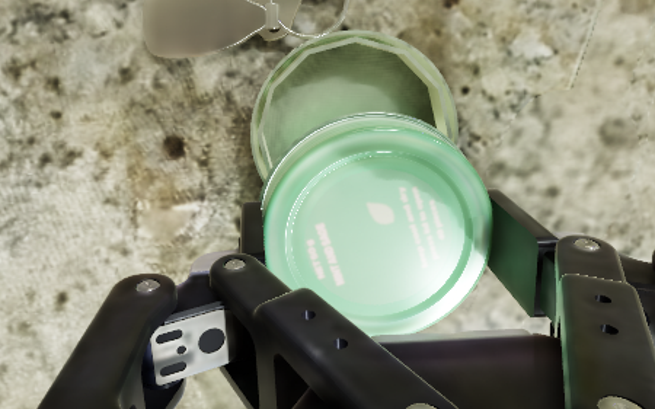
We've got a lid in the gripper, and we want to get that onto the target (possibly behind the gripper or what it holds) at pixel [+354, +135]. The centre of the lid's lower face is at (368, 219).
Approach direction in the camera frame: [0.03, -0.15, 0.99]
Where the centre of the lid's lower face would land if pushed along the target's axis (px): (366, 215)
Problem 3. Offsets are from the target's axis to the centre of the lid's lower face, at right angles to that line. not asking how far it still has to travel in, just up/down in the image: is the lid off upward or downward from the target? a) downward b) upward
a
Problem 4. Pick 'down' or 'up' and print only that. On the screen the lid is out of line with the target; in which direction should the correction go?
up
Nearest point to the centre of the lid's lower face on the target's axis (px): (356, 137)
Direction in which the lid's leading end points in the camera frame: [-0.01, -0.23, 0.97]
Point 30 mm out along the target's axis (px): (372, 156)
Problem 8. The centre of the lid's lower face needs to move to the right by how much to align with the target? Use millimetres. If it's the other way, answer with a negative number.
-4.5
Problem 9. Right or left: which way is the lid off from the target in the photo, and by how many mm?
Right, 4.5 mm
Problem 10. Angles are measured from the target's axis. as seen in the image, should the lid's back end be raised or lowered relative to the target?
it should be raised.
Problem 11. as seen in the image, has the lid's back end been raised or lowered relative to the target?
it's been lowered.
